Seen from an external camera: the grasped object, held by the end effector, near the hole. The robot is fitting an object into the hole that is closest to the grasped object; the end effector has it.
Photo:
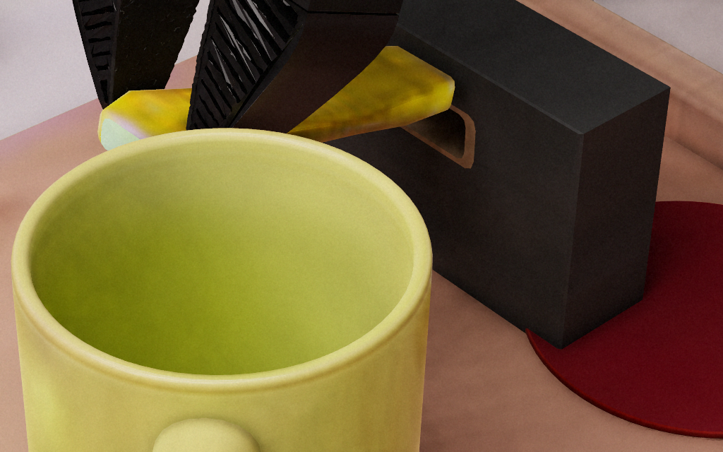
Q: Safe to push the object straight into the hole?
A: No. Swing the object's rear end 10 deg down in the image and 11 deg farther from the camera, pivoting on its leading end. Shift the object 8.3 mm down in the image and 11.4 mm farther from the camera. Then guide it straight in.
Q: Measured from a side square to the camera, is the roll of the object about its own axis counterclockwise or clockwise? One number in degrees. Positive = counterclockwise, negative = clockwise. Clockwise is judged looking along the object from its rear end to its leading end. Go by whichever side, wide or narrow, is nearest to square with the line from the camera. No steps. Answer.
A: -32
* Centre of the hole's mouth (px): (423, 114)
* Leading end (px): (423, 76)
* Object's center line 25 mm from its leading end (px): (350, 90)
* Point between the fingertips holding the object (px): (164, 150)
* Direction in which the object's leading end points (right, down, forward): [0.70, -0.18, 0.69]
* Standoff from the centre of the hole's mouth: 3.4 mm
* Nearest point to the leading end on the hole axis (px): (413, 119)
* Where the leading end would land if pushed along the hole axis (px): (433, 72)
